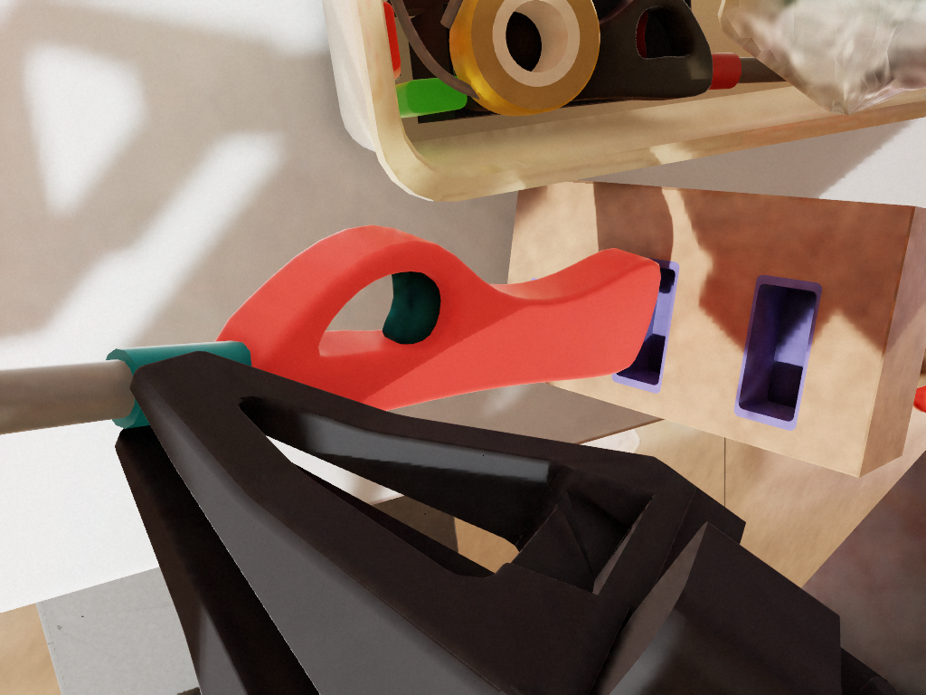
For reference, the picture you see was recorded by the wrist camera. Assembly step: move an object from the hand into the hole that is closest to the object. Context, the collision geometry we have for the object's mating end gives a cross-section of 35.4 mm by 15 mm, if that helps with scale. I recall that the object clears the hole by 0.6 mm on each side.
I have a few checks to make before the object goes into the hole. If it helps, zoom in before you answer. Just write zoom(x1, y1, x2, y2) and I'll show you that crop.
zoom(240, 110, 690, 560)
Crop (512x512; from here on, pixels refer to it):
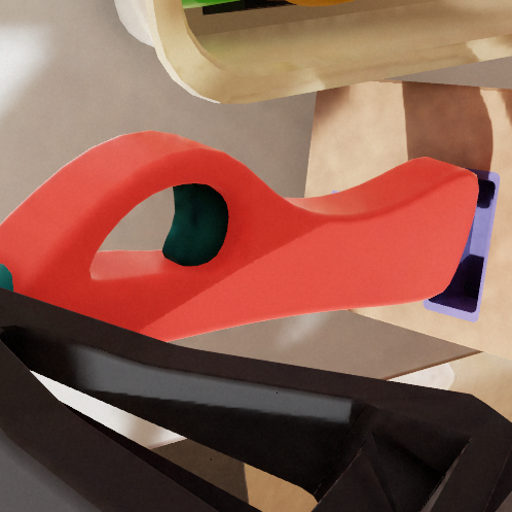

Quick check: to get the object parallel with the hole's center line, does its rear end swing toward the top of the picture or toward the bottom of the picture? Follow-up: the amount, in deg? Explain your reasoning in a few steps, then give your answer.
Leading end at [446, 226]
50 mm back along its center line: [345, 233]
If it were straight, that would be at [330, 231]
The difference has a component of 2.7 px toward the bottom of the picture
At about 4.32 px/mm, that's 2.7 / 4.32 = 0.6 mm
Its rear end leans asin(0.6 / 50) = 1° that way, so its leading end points toward the top of the picture
=> 1° up

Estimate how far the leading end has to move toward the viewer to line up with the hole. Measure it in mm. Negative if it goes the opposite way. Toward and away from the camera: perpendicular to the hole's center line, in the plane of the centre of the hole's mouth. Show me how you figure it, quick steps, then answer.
Leading end at [446, 226], hole at [460, 243]
Gap along the axis ≈ 6.0 mm
Pushed straight in, it lands at [458, 225]
Its miss has a component of 0.7 px away from the viewer
Scale that way ≈ 3.15 px/mm
Offset = 0.7 / 3.15 = 0.2 mm
=> +0.2

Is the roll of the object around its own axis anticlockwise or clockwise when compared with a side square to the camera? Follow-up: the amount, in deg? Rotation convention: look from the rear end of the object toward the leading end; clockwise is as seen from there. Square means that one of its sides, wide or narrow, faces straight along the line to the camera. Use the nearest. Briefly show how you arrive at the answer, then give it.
Across its leading end, its midline runs from [436, 262] to [457, 189]
Square to the camera, that would run from [449, 264] to [444, 188]
So it's rolled about 22° clockwise
=> 22° clockwise

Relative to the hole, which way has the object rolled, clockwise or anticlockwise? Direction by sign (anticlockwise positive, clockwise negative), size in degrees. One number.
-8

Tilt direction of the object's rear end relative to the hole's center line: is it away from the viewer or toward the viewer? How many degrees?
5° toward

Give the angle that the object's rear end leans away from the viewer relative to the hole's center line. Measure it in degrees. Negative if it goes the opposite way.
-5

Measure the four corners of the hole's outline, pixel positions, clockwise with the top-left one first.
[444, 173], [496, 181], [475, 314], [426, 300]

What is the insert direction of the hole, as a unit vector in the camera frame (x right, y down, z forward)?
[0.70, -0.06, 0.71]

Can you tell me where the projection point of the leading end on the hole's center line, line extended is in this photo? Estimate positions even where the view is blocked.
[448, 244]

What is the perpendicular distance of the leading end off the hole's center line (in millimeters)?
4.9
